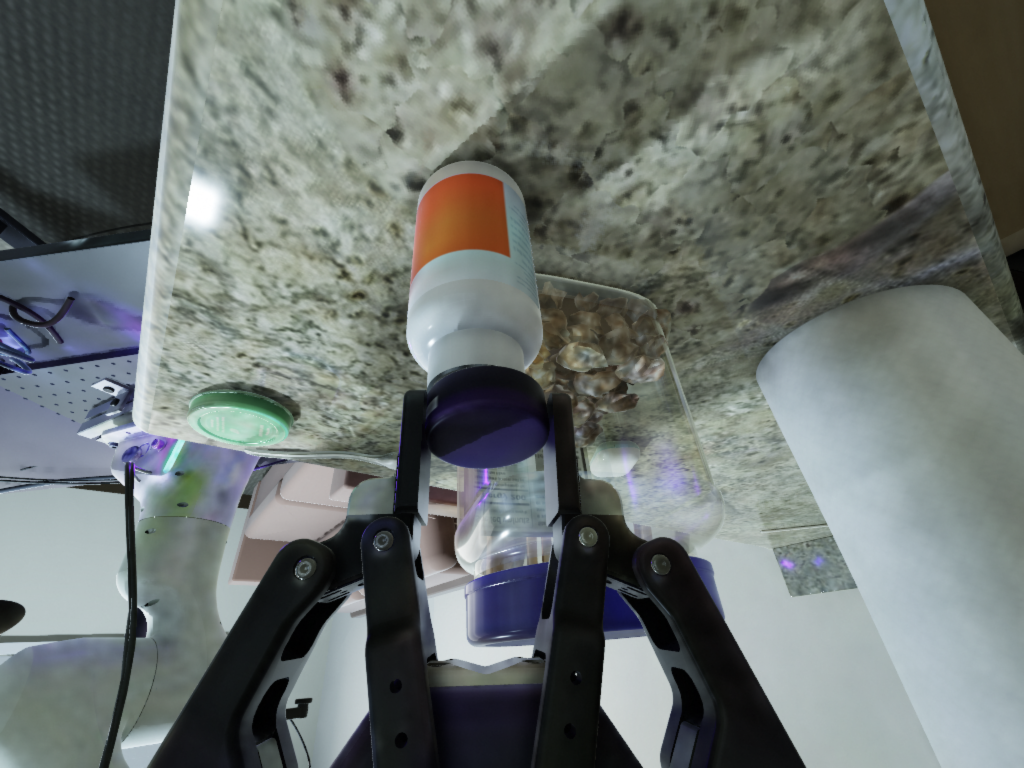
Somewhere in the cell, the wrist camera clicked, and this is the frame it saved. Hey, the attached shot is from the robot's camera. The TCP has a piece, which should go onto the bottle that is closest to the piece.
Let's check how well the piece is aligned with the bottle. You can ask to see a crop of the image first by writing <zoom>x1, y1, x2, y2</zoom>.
<zoom>380, 300, 570, 490</zoom>
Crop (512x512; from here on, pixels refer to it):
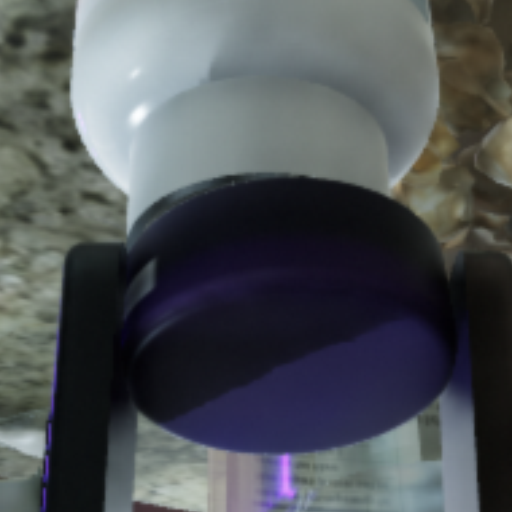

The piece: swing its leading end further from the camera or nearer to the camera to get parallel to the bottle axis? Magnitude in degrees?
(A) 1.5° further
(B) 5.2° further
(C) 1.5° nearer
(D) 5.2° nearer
D

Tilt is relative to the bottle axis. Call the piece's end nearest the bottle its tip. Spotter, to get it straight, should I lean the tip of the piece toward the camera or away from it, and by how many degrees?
Toward the camera, 5.2°
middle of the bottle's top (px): (262, 251)
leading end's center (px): (285, 279)
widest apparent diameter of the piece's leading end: 320 px
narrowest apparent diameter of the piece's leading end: 189 px
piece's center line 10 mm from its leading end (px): (288, 346)
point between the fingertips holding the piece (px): (291, 272)
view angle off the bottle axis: 57.9°
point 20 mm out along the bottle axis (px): (265, 395)
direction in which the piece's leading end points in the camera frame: [-0.08, -0.78, 0.62]
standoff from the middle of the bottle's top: 4 mm
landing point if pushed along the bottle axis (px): (284, 250)
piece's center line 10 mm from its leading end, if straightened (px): (287, 350)
